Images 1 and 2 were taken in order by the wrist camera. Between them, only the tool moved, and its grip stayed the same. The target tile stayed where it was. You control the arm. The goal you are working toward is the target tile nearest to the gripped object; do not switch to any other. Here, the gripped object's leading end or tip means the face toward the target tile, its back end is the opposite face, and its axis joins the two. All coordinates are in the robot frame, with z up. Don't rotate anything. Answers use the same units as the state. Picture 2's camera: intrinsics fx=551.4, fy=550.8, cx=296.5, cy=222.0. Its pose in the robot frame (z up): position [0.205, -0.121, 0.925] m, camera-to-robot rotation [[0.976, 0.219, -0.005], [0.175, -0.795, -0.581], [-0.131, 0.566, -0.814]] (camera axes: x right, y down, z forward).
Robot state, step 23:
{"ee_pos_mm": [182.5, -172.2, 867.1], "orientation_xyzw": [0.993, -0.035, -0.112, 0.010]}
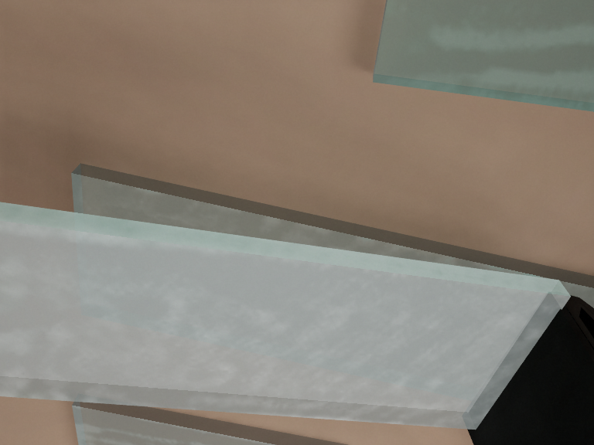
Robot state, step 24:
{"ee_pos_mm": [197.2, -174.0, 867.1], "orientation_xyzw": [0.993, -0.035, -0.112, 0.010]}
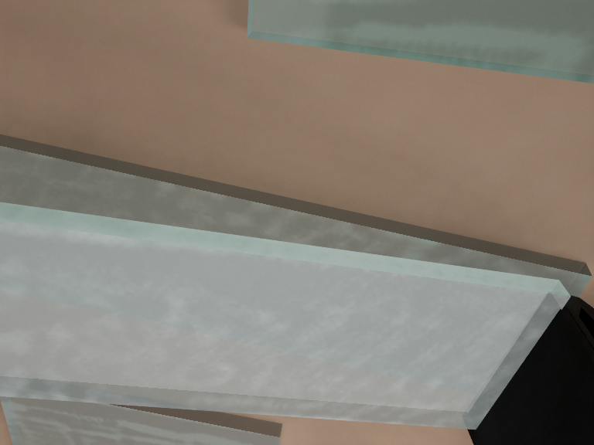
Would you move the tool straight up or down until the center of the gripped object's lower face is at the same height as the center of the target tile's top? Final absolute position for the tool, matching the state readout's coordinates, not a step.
[197.2, -174.0, 854.7]

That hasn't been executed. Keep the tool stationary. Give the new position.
[197.2, -174.0, 867.1]

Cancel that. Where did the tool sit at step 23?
[182.5, -172.2, 867.1]
